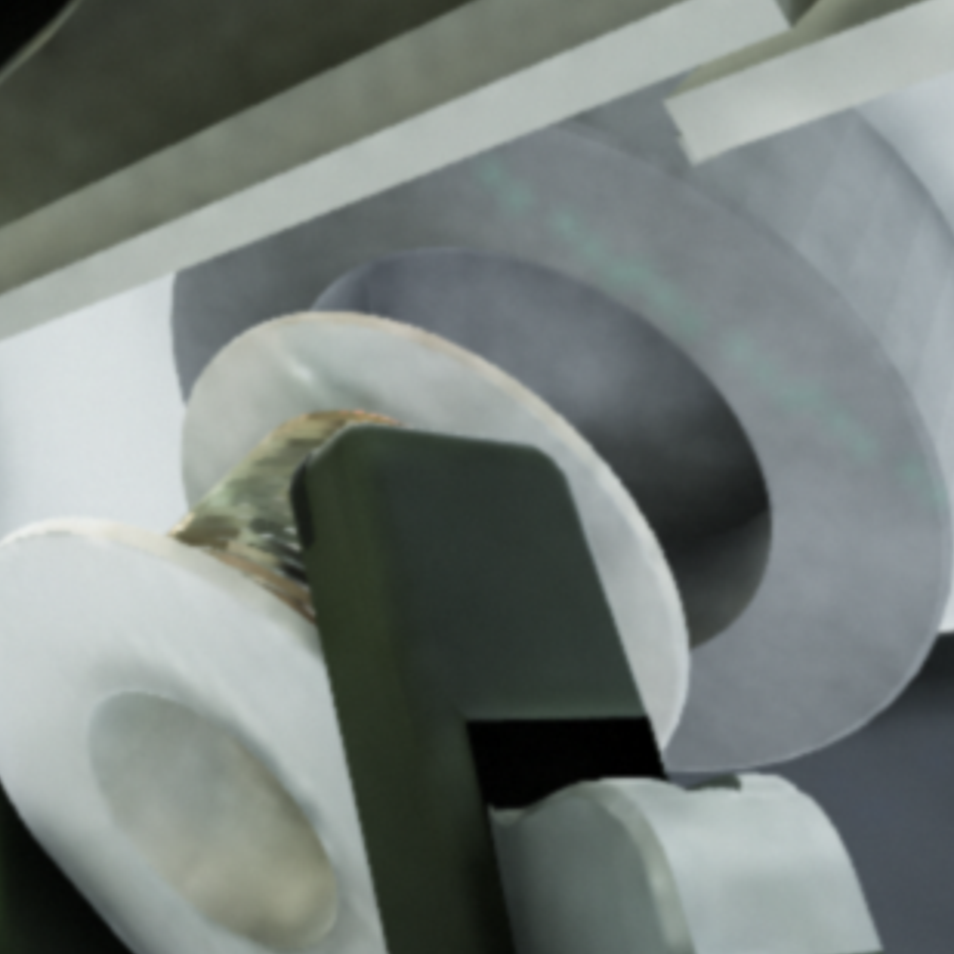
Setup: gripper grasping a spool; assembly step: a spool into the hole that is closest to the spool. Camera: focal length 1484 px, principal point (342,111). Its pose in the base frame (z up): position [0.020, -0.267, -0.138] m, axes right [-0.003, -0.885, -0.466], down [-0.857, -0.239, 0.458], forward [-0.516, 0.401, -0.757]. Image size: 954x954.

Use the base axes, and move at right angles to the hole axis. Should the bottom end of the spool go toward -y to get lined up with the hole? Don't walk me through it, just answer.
yes
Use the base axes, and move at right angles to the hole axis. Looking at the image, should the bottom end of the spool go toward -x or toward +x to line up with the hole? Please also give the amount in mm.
-x, 5.5 mm
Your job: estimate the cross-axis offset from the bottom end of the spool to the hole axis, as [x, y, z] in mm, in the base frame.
[-5.5, -1.3, 0.0]
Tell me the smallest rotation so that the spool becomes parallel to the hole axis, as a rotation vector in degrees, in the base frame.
[5, -2, 0]
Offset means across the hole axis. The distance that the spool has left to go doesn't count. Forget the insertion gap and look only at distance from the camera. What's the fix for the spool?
Move it away from the camera.
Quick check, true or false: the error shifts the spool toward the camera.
True
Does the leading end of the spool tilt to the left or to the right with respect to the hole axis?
right
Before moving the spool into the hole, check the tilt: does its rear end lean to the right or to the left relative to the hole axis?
left
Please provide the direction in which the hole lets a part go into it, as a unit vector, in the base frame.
[0.00, 0.00, -1.00]
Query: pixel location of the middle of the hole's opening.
(512,466)
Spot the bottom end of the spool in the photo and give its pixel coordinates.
(417,559)
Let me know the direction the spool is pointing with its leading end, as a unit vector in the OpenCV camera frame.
[0.54, -0.40, 0.74]
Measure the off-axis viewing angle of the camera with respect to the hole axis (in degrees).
47°
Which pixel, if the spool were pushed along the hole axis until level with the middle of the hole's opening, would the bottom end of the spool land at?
(503,421)
